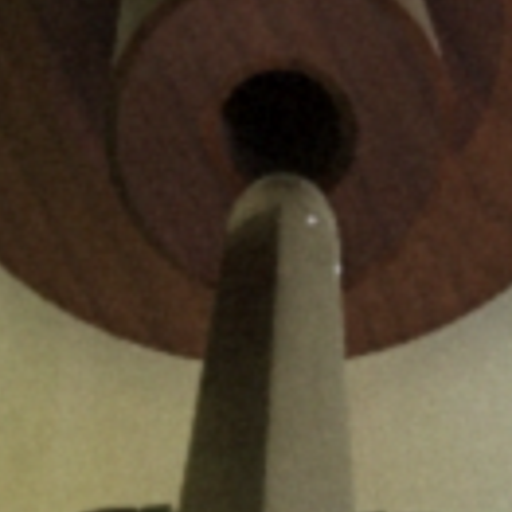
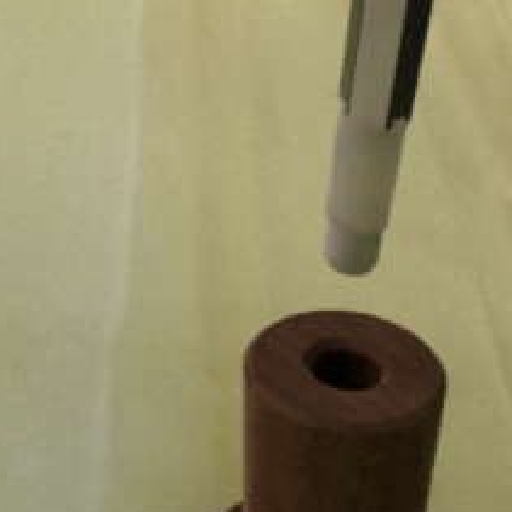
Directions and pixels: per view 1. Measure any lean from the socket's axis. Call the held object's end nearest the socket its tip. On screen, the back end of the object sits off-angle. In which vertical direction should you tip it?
Down
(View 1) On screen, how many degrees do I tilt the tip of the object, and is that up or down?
8°, up
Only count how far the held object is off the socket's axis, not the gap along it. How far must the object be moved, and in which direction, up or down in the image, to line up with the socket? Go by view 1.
2.8 mm up
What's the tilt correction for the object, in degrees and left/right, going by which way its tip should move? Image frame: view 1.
2° left
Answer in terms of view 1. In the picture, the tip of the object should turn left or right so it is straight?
left
